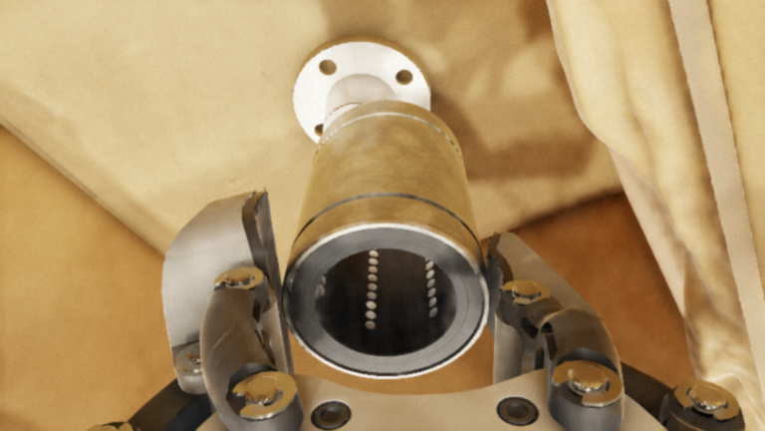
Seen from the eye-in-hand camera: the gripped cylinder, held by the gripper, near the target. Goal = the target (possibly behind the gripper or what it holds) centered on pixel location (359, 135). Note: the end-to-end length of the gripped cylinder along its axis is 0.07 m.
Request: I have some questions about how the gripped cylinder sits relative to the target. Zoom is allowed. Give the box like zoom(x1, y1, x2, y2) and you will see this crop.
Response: zoom(200, 0, 630, 430)
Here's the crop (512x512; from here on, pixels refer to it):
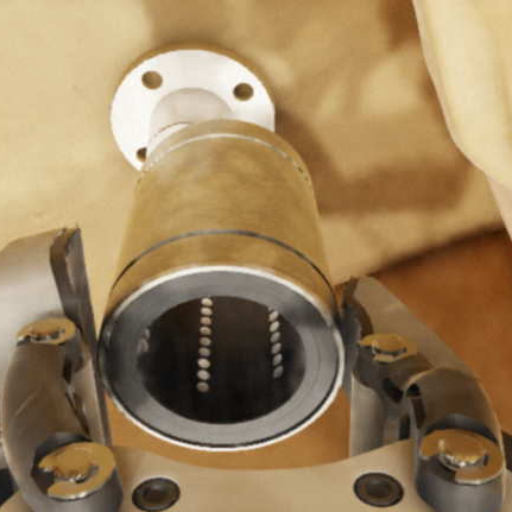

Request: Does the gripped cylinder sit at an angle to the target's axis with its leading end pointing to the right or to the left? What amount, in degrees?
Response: 1° right

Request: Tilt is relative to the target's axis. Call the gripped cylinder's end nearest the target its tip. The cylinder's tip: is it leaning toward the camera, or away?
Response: away

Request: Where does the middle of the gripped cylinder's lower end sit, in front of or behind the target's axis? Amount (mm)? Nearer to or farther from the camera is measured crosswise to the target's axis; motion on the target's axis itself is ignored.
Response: 3 mm in front

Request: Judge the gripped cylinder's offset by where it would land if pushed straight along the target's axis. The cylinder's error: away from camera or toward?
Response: Toward the camera.

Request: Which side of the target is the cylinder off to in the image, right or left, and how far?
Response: Right, 11 mm
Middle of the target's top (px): (190, 161)
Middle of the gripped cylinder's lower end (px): (223, 201)
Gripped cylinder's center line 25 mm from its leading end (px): (223, 248)
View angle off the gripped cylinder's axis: 29°
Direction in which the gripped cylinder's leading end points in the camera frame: [0.02, -0.55, 0.84]
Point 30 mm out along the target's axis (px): (186, 224)
